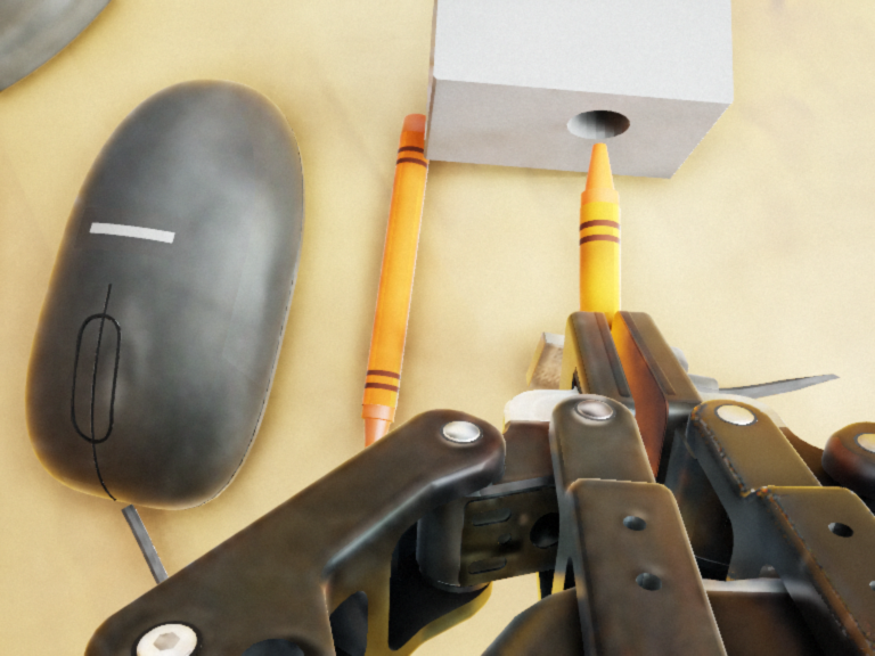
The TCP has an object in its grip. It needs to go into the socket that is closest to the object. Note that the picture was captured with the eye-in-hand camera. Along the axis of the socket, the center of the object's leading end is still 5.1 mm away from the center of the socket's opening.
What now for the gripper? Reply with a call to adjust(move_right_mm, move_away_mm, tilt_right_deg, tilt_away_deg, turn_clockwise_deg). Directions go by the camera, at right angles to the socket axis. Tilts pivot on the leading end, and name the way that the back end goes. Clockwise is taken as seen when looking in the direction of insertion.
adjust(-0.3, 1.6, -1, -1, 0)
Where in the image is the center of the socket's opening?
[598, 125]
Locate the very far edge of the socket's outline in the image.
[598, 139]
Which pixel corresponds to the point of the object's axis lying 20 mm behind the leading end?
[599, 237]
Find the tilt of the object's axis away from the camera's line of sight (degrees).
65
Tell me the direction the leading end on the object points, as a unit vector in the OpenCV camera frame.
[0.04, -0.97, 0.23]
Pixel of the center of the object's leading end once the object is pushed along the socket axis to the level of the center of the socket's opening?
[599, 121]
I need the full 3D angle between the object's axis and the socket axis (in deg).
1
